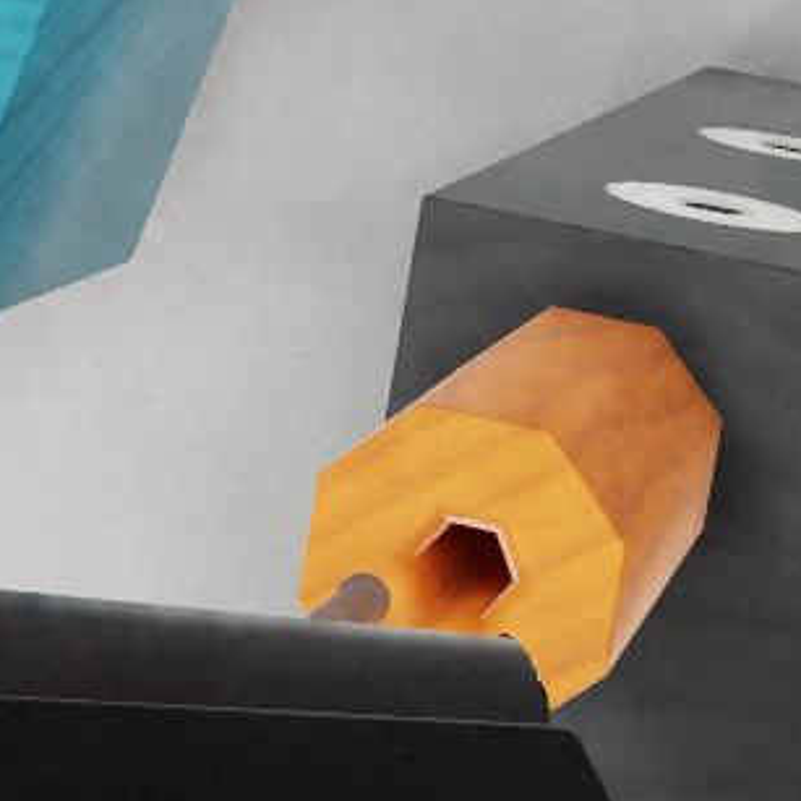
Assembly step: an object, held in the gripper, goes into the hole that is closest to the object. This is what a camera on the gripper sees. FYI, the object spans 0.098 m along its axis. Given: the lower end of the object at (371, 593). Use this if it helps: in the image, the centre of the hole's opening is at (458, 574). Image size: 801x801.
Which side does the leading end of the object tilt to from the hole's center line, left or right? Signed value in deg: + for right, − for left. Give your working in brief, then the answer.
Leading end at (371, 593)
10 mm back along its center line: (320, 634)
If it were straight, that would be at (329, 633)
The difference has a component of 9.0 px left
At about 15.45 px/mm, that's 9.0 / 15.45 = 0.6 mm
Its back end leans asin(0.6 / 10) = 3° that way, so its leading end points right
Final answer: +3

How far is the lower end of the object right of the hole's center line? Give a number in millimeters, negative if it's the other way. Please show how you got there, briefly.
Leading end at (371, 593), hole at (458, 574)
Gap along the axis ≈ 7.2 mm
Pushed straight in, it lands at (399, 567)
Its miss has a component of 59.5 px left
Scale that way ≈ 14.29 px/mm
Offset = 59.5 / 14.29 = 4.2 mm
Final answer: -4.2

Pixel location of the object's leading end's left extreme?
(346, 591)

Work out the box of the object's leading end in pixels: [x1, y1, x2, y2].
[346, 567, 397, 619]

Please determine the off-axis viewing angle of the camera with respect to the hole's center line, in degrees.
19 degrees

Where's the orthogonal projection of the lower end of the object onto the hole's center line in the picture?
(433, 600)

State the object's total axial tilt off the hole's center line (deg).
3 degrees
